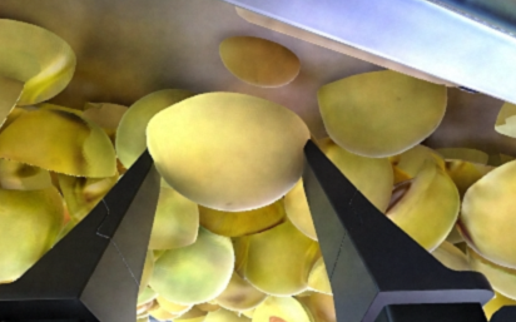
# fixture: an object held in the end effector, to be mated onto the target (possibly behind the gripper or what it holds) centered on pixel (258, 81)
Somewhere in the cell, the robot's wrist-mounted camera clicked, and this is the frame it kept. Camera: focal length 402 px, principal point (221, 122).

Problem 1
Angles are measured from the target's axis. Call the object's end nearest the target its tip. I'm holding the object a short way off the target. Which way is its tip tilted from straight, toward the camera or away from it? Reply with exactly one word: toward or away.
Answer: away

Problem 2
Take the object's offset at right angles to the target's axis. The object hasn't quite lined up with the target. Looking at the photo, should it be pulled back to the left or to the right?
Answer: It should be pulled back to the right.

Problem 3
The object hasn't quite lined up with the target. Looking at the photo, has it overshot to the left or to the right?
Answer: It has overshot to the left.

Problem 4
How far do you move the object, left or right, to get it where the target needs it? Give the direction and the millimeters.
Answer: 10 mm right

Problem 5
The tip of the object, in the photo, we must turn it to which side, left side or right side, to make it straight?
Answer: right

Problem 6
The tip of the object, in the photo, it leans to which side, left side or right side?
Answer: left

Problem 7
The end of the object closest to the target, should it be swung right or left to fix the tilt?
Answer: It should be swung right.

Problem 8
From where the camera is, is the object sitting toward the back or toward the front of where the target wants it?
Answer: front

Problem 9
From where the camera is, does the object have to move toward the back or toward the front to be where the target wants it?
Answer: back

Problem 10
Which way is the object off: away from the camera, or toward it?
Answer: toward
